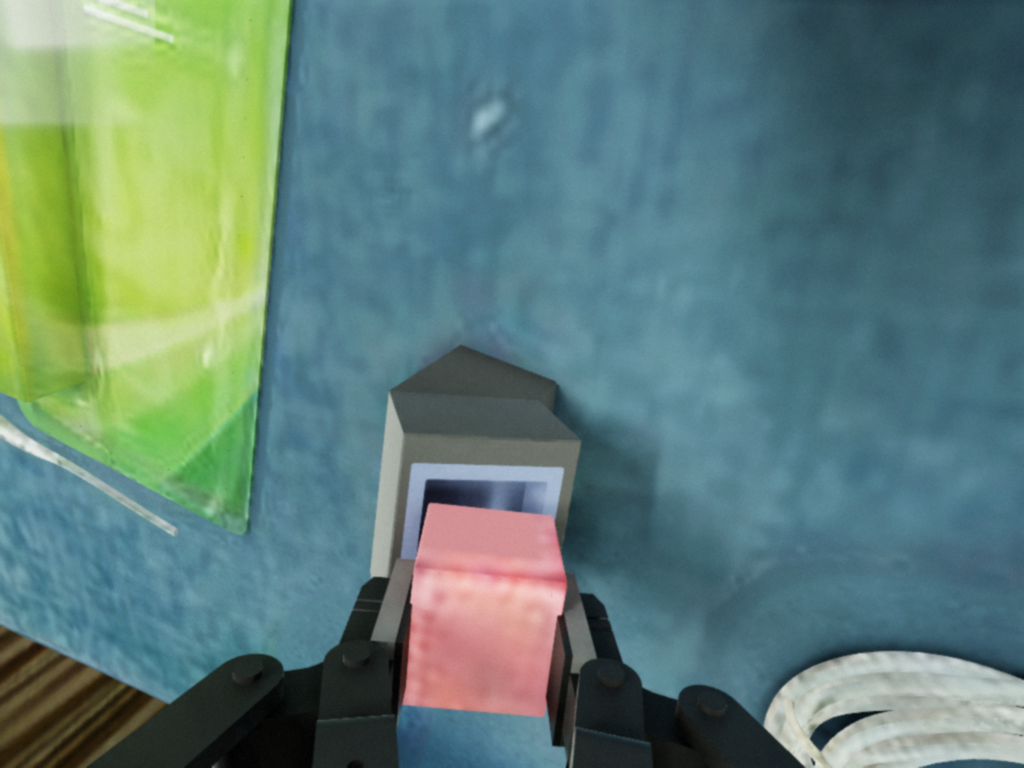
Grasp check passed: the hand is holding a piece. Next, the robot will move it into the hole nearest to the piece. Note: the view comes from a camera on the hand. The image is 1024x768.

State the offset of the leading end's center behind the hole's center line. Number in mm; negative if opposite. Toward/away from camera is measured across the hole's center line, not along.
4.4

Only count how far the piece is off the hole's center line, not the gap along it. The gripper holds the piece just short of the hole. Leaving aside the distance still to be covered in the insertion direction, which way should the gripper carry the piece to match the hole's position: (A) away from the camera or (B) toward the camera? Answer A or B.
B

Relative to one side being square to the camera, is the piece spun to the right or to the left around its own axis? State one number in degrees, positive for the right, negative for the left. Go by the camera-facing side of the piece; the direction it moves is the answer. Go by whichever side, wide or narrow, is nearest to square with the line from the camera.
5.5

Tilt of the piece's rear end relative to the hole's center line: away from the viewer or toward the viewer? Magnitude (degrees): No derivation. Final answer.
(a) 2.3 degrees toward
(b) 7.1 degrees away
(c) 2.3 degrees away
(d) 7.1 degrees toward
d

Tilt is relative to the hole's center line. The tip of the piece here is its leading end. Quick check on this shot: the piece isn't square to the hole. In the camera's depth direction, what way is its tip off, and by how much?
Away from the camera, 7.1°

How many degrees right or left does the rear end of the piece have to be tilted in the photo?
12.7° right.

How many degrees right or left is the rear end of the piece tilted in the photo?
12.7° left.

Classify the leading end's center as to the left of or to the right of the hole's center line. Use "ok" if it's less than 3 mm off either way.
ok

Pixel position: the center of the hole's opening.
x=479, y=540

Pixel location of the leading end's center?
x=483, y=567

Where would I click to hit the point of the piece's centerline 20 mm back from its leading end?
x=482, y=609

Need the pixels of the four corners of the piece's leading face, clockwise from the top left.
x=428, y=501, x=553, y=515, x=535, y=628, x=416, y=617

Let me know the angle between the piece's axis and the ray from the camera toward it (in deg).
30.7

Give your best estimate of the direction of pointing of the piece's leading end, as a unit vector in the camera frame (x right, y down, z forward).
[-0.03, -0.25, 0.97]

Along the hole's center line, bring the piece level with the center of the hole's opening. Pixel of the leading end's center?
x=478, y=555

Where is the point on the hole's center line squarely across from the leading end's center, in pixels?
x=484, y=551

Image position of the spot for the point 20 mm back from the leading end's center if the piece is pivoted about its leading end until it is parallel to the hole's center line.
x=502, y=610
